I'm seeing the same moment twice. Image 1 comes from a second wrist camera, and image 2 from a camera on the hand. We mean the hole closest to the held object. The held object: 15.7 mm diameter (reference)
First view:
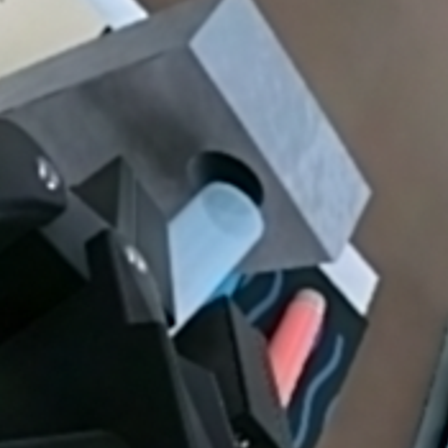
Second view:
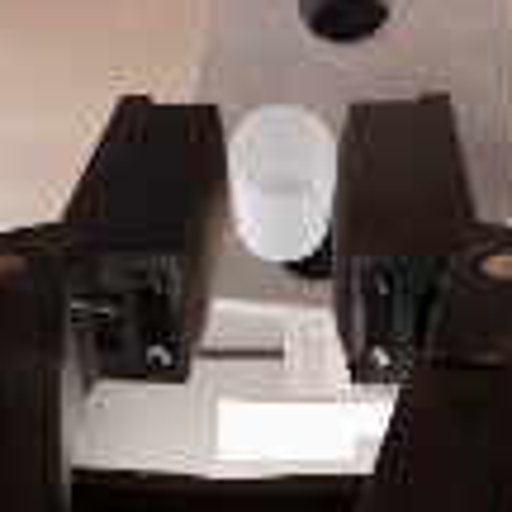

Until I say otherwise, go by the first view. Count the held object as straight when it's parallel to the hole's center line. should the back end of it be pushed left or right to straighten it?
right
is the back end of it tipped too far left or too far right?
left
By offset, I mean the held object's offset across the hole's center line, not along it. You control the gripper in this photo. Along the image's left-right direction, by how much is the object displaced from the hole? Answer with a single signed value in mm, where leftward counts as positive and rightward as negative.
-4.4 mm
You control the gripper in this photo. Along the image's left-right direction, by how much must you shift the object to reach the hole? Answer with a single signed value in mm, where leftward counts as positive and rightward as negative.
+4.4 mm
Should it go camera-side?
Yes.
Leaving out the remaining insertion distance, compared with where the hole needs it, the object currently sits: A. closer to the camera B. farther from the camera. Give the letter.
B
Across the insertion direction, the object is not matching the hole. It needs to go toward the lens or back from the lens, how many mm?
Toward the lens, 4.6 mm.
